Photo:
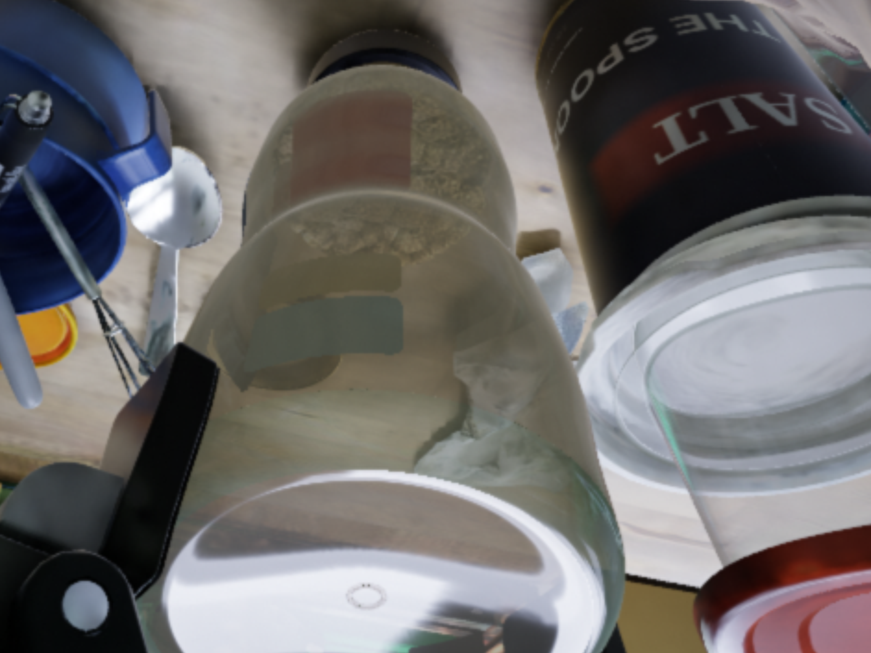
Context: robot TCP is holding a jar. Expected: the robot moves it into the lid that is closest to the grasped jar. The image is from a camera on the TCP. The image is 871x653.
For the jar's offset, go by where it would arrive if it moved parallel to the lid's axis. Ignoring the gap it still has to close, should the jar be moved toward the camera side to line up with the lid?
No
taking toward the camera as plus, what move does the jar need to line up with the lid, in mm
-3 mm
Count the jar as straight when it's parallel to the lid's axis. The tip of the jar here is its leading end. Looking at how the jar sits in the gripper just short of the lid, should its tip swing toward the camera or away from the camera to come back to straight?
Its tip should swing 10.6° toward the camera.
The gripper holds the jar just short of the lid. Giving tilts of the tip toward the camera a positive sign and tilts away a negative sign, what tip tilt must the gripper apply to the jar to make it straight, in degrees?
+10.6°
